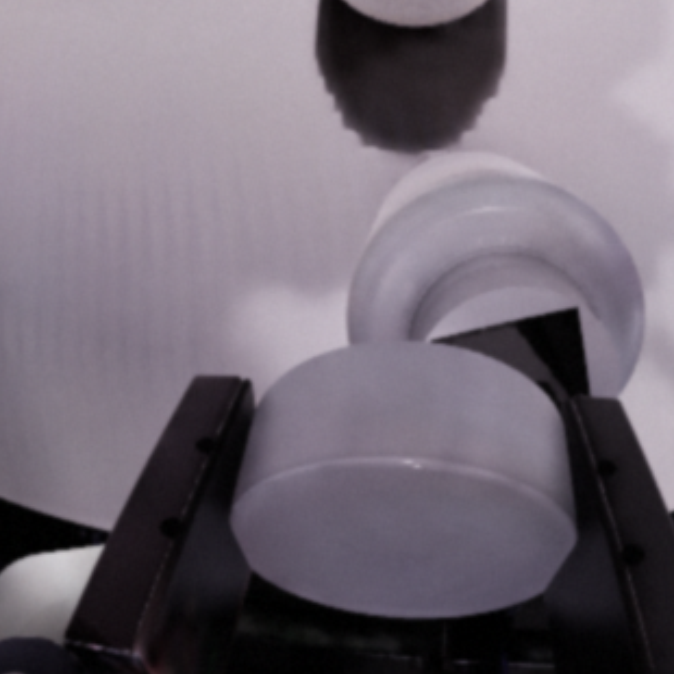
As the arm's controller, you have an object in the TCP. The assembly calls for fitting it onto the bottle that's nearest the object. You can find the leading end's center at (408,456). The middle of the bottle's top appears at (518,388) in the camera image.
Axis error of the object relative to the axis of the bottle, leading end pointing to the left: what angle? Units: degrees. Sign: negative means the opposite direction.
-4

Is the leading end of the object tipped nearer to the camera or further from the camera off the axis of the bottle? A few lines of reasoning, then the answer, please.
Leading end at (408,456)
10 mm back along its center line: (403,527)
If it were straight, that would be at (405,507)
The difference has a component of 23.3 px further from the camera
At about 6.83 px/mm, that's 23.3 / 6.83 = 3.4 mm
Its back end leans asin(3.4 / 10) = 20° that way, so its leading end points nearer to the camera
Answer: nearer
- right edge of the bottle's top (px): (620,378)
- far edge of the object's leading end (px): (431,529)
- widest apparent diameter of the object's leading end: 314 px
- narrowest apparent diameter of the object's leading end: 188 px
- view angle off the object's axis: 55 degrees
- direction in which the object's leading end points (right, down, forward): [0.09, -0.83, 0.55]
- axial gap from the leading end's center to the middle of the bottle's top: 14.5 mm
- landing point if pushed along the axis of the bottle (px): (411,400)
